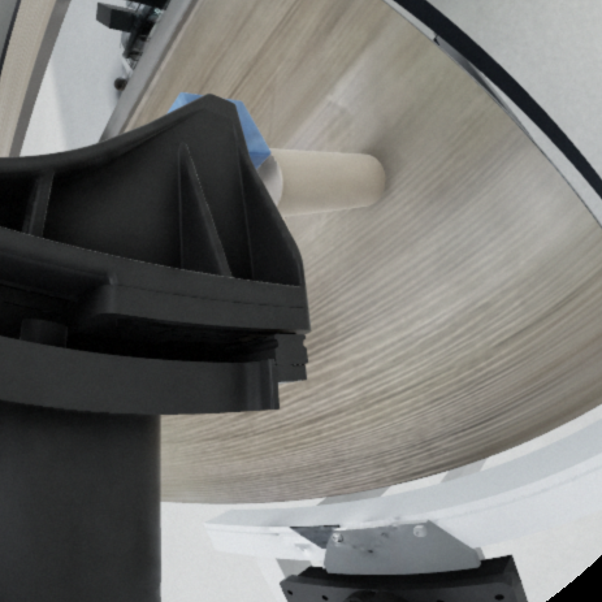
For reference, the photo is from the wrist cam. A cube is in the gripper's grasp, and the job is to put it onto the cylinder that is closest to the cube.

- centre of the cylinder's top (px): (255, 183)
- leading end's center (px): (235, 150)
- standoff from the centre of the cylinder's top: 11 mm
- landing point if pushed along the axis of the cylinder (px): (256, 151)

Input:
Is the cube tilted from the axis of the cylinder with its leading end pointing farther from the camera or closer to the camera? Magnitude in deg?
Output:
1 deg closer
